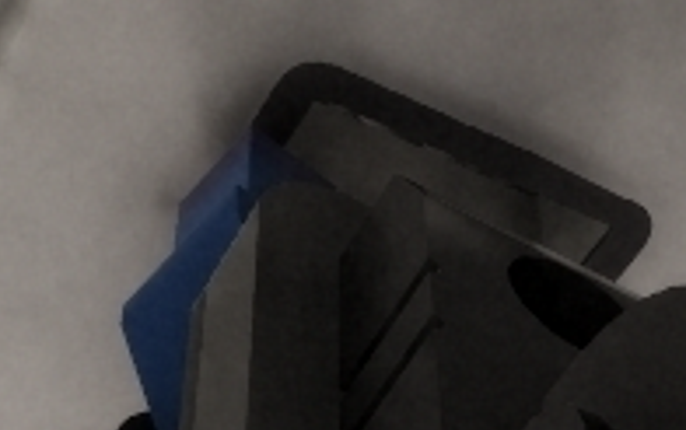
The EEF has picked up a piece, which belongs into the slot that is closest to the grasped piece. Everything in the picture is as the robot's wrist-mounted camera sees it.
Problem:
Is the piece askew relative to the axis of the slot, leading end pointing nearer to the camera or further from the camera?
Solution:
further

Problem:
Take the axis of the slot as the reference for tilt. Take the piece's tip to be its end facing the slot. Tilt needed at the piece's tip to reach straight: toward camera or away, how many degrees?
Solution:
Toward, 9°

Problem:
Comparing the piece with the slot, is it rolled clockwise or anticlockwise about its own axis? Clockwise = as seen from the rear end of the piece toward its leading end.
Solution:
clockwise
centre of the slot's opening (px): (436, 208)
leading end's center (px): (342, 256)
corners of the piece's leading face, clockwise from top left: (251, 124), (502, 306), (427, 378), (178, 204)
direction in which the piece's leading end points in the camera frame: [0.00, -0.56, 0.83]
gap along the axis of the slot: 3.9 mm
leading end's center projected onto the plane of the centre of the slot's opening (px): (343, 212)
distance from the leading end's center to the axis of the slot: 5.3 mm
